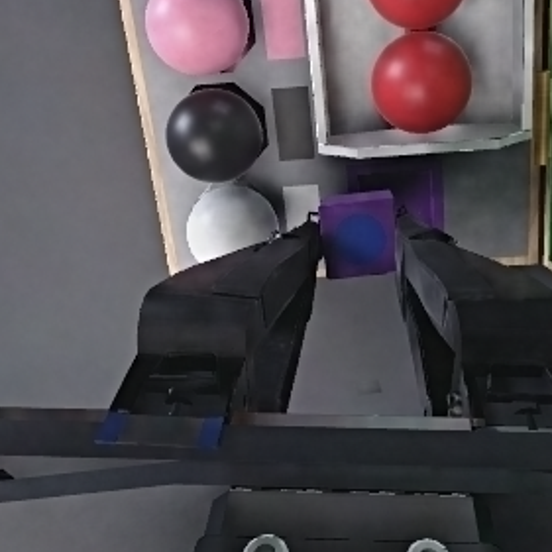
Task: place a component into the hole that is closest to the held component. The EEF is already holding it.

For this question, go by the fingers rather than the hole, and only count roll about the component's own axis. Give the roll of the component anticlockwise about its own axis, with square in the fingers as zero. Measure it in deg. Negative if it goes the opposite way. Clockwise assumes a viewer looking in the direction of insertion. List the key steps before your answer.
Across its leading end, its midline runs from (327, 229) to (394, 222)
Square in the fingers, that would run from (327, 225) to (394, 226)
So it's rolled about 7° anticlockwise
=> 7
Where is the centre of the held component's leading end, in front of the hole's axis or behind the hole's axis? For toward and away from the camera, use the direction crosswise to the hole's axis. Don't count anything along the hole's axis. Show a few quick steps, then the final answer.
Leading end at (360, 226), hole at (396, 207)
Gap along the axis ≈ 9.2 mm
Pushed straight in, it lands at (360, 217)
Its miss has a component of 6.6 px away from the viewer
Scale that way ≈ 2.78 px/mm
Offset = 6.6 / 2.78 = 2.4 mm
=> Behind
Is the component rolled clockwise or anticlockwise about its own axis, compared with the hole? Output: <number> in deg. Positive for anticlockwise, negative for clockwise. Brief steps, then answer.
Across its leading end, its midline runs from (327, 229) to (394, 222)
Matched to the hole, that would run from (327, 227) to (394, 224)
So it's rolled about 3° anticlockwise
=> 3
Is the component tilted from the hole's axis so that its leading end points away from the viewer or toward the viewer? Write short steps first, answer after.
If it were straight, the component would be seen about 20° from end-on
It's seen about 10° from end-on
Its back end leans 20 - 10 = 10° toward the viewer, so its leading end points away from the viewer
=> Away
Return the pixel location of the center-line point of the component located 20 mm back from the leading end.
(360, 238)
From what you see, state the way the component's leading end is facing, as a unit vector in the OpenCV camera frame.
[0.03, -0.11, 0.99]
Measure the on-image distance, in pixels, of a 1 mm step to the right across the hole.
2.9
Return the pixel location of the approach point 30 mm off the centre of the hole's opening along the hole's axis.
(402, 240)
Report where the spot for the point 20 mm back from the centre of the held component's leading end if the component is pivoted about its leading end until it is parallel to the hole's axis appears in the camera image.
(360, 249)
